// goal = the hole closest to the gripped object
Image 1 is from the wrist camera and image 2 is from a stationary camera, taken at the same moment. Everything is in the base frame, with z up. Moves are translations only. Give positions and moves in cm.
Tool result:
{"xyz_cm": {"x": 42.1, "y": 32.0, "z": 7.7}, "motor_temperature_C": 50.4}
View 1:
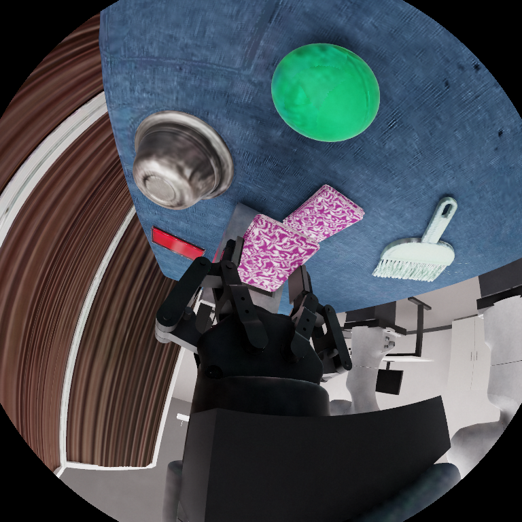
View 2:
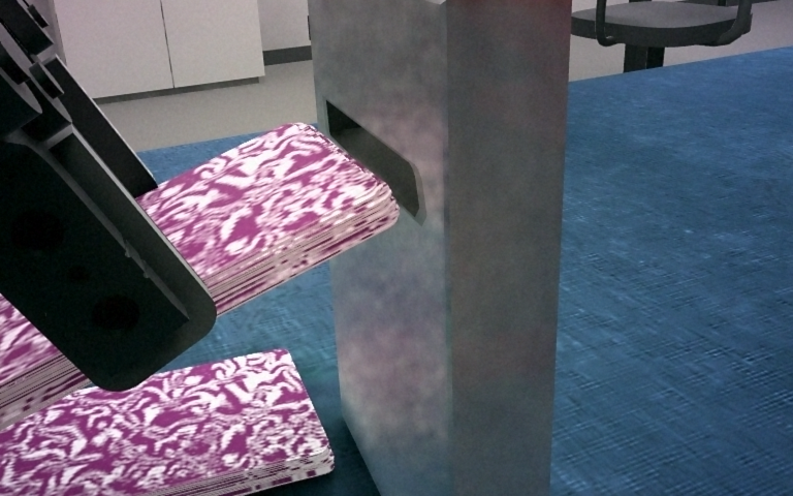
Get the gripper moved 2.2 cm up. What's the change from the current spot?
{"x": 0.0, "y": 0.0, "z": 2.2}
